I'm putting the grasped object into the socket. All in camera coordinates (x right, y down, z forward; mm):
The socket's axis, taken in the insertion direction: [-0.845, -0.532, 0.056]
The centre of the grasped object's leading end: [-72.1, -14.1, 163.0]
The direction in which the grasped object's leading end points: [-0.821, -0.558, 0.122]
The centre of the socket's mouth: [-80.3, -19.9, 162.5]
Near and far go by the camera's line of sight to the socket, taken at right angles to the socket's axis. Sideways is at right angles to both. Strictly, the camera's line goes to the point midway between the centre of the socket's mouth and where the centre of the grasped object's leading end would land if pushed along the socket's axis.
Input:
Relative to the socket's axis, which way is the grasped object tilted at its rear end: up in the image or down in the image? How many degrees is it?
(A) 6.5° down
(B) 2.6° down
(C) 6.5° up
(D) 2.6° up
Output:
B
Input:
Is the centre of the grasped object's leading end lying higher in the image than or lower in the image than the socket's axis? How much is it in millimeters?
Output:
0 mm
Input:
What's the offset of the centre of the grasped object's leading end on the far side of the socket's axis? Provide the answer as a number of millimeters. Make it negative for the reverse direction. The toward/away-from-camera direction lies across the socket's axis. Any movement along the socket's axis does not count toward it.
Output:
1
